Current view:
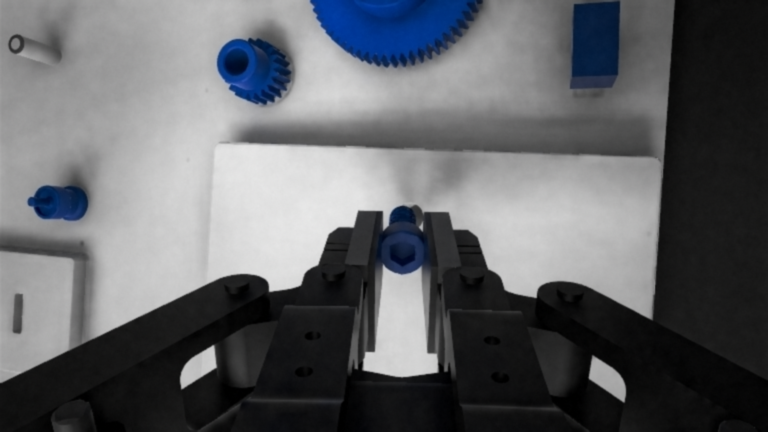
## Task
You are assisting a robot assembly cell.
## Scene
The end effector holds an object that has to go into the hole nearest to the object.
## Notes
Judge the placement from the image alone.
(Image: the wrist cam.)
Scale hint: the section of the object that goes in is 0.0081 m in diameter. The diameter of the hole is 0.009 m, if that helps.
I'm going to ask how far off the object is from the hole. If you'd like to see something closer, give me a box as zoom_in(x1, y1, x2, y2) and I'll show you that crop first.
zoom_in(350, 180, 450, 280)
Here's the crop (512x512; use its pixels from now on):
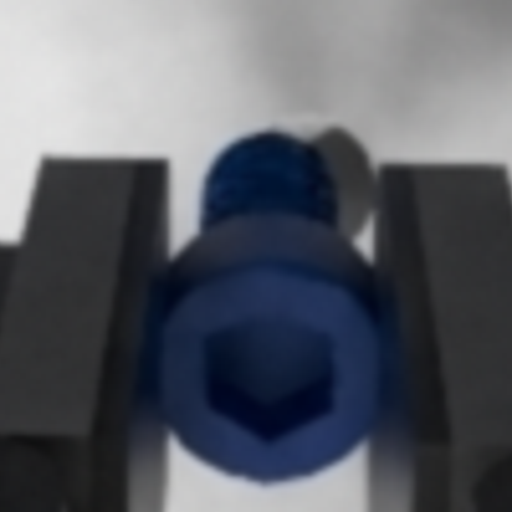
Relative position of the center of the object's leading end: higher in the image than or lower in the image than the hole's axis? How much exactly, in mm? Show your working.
Leading end at (269, 192), hole at (306, 188)
Gap along the axis ≈ 9.7 mm
Pushed straight in, it lands at (305, 193)
Its miss has a component of 5.3 px toward the bottom of the picture
Scale that way ≈ 15.53 px/mm
Offset = 5.3 / 15.53 = 0.3 mm
=> lower, 0.3 mm
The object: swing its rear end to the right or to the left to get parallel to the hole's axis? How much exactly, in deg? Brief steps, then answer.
Leading end at (269, 192)
20 mm back along its center line: (270, 316)
If it were straight, that would be at (181, 189)
The difference has a component of 80.4 px to the right
At about 17.62 px/mm, that's 80.4 / 17.62 = 4.6 mm
Its rear end leans asin(4.6 / 20) = 13° that way, so its leading end points to the left
=> left, 13 deg
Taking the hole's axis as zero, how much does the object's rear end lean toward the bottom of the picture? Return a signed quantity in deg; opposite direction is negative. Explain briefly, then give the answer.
Leading end at (269, 192)
20 mm back along its center line: (270, 316)
If it were straight, that would be at (181, 189)
The difference has a component of 126.9 px toward the bottom of the picture
At about 18.23 px/mm, that's 126.9 / 18.23 = 7.0 mm
Its rear end leans asin(7.0 / 20) = 20° that way, so its leading end points toward the top of the picture
=> 20
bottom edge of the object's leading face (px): (269, 255)
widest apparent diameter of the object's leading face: 135 px
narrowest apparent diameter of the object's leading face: 125 px
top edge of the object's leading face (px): (269, 128)
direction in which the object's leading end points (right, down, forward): [0.03, -0.34, 0.94]
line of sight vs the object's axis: 20 deg
